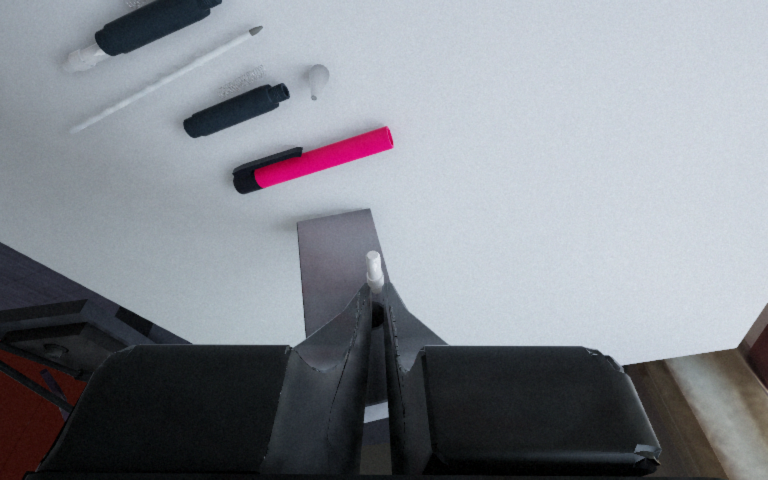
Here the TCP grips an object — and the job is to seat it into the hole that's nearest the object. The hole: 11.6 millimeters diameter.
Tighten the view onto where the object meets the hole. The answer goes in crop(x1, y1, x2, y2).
crop(310, 230, 420, 340)
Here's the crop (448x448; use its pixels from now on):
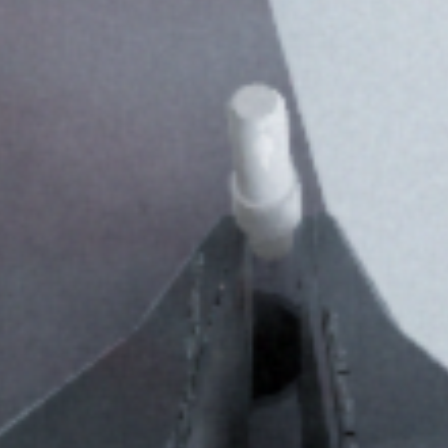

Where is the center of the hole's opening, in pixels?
[253, 348]

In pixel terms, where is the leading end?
[271, 240]

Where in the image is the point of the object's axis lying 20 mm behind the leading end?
[256, 115]

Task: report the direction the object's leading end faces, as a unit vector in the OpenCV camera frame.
[0.05, 0.65, 0.76]

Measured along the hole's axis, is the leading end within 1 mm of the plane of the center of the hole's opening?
no

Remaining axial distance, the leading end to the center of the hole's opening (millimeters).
15.7 mm

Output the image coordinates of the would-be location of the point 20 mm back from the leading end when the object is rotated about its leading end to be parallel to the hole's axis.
[255, 114]

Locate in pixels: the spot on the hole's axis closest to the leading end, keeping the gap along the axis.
[240, 267]

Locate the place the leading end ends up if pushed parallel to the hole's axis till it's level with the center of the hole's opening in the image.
[281, 322]

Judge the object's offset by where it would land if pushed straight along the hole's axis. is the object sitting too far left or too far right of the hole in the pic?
too far right

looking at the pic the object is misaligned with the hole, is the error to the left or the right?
to the right

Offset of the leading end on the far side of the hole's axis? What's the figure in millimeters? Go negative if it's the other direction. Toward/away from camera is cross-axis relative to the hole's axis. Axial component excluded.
2.5

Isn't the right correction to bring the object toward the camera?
Yes
